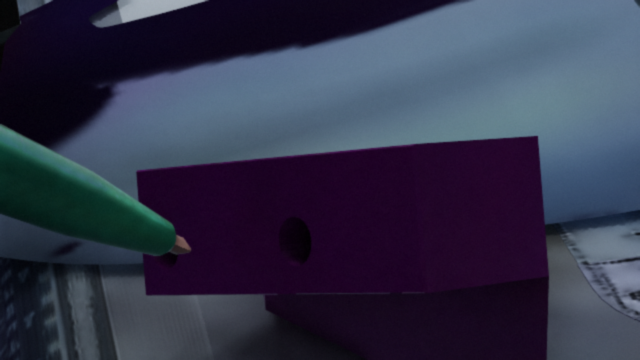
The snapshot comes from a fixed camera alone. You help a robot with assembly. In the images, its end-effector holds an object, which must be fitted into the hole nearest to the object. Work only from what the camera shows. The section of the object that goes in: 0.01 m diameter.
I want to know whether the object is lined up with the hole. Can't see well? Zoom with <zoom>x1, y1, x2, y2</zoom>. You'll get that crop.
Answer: <zoom>30, 10, 380, 360</zoom>
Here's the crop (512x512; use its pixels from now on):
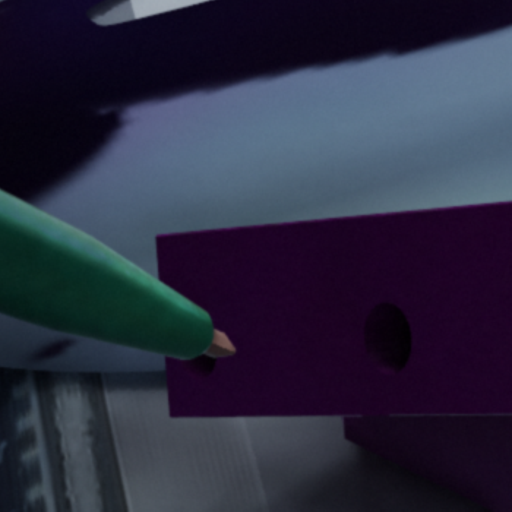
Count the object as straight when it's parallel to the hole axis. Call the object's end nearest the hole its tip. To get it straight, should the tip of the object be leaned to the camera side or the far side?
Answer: Lean it 11.7° to the camera side.
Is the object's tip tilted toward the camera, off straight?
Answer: No.
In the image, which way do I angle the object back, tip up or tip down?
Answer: Tip up
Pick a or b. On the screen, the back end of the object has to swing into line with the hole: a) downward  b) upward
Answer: a
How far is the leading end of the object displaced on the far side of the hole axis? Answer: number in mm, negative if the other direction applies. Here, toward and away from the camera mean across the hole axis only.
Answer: -2.8
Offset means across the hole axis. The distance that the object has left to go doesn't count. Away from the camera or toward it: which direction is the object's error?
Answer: Toward the camera.
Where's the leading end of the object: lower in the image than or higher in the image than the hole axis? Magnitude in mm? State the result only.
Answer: 0.6 mm higher
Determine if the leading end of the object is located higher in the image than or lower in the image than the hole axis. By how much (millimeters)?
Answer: 0.6 mm higher
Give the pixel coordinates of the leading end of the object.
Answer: (232,351)
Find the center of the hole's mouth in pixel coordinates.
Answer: (387,338)
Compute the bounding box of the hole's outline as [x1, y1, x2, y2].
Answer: [364, 302, 411, 374]
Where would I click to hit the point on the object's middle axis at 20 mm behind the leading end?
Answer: (142,313)
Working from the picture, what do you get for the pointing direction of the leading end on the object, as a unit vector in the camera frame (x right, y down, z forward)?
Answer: [0.60, 0.30, 0.74]
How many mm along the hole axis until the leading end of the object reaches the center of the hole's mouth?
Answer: 32.9 mm
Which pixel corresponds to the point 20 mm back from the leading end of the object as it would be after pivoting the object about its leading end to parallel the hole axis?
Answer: (123,362)
